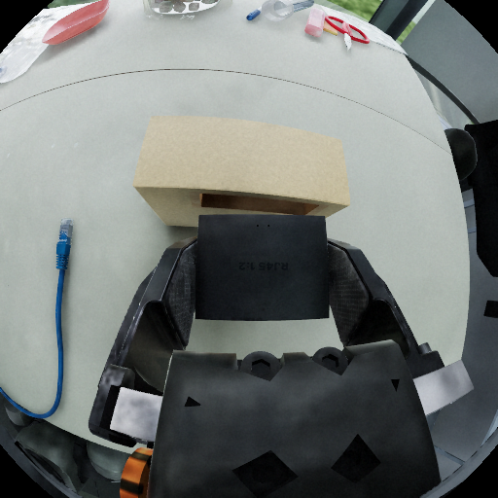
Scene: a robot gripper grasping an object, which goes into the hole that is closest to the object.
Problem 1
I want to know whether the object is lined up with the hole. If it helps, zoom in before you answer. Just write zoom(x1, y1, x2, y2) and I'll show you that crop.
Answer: zoom(160, 180, 390, 410)
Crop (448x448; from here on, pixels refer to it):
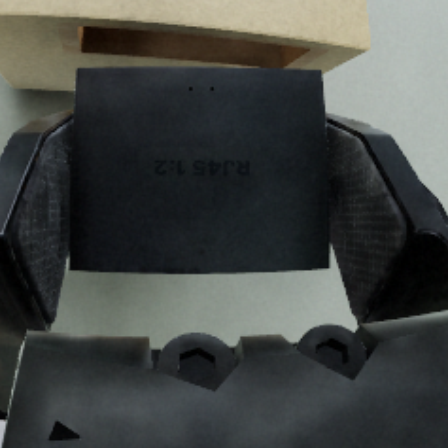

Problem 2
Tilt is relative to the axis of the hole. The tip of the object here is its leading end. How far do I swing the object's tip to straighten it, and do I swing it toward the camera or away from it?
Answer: 3°, toward the camera

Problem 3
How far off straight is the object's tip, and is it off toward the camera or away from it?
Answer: 3°, away from the camera

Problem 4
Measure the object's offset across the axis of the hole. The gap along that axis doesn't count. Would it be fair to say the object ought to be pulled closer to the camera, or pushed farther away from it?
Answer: pushed

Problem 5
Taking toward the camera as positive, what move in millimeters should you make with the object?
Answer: -2.7 mm

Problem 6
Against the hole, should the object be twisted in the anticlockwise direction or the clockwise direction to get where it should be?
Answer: clockwise

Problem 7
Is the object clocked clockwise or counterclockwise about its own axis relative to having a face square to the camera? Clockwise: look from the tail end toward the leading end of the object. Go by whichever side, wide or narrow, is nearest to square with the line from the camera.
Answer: clockwise

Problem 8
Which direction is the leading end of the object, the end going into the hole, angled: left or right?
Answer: left
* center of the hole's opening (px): (192, 48)
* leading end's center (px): (199, 79)
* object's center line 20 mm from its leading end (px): (199, 162)
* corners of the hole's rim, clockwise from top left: (77, 25), (311, 49), (281, 69), (80, 52)
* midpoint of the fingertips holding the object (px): (198, 116)
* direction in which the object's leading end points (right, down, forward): [0.01, -0.98, 0.19]
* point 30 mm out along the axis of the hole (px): (189, 168)
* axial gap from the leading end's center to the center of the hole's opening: 8.7 mm
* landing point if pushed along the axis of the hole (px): (199, 45)
